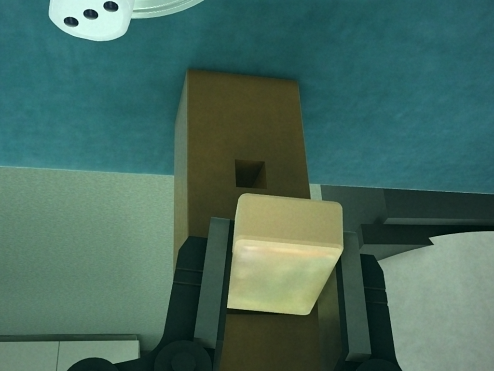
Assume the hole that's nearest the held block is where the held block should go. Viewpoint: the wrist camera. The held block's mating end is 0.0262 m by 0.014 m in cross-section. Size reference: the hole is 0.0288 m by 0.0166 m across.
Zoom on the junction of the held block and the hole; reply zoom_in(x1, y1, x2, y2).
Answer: zoom_in(160, 161, 370, 371)
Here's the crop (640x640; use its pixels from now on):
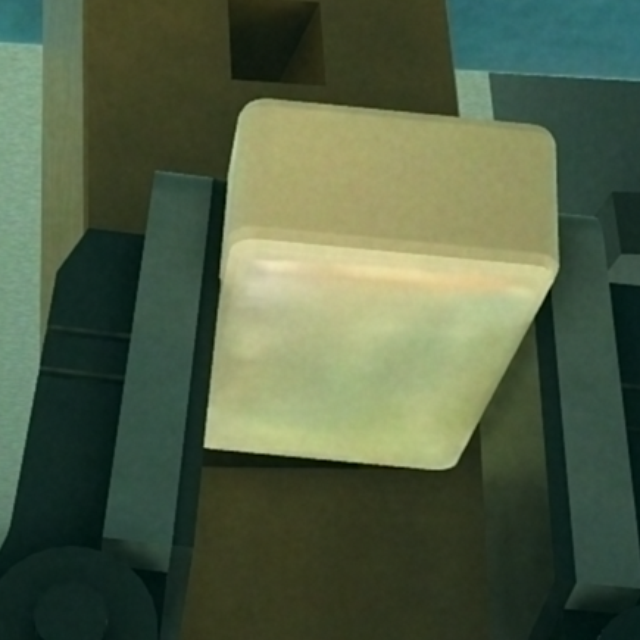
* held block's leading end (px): (322, 400)
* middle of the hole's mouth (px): (297, 394)
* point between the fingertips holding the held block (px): (358, 314)
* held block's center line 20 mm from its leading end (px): (351, 307)
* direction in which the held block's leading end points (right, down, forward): [-0.10, 0.57, 0.82]
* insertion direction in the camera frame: [-0.23, 0.47, 0.85]
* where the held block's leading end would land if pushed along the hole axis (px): (275, 457)
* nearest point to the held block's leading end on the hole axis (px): (345, 333)
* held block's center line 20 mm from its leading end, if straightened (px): (379, 330)

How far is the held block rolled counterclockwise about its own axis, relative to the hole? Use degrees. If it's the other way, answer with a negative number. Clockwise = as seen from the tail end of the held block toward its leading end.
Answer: -8

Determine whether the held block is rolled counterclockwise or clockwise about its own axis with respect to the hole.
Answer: clockwise

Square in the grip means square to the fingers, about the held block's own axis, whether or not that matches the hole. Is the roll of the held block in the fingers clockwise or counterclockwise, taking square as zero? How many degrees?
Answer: 0 deg

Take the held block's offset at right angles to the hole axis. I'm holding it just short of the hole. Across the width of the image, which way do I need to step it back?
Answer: To the right.

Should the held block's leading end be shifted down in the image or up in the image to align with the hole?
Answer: up

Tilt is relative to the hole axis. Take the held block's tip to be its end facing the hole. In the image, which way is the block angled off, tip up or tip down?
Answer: Tip down

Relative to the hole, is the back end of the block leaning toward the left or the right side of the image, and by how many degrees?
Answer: Toward the left side, 7 degrees

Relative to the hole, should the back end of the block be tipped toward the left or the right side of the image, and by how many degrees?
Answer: Toward the right side, 7 degrees
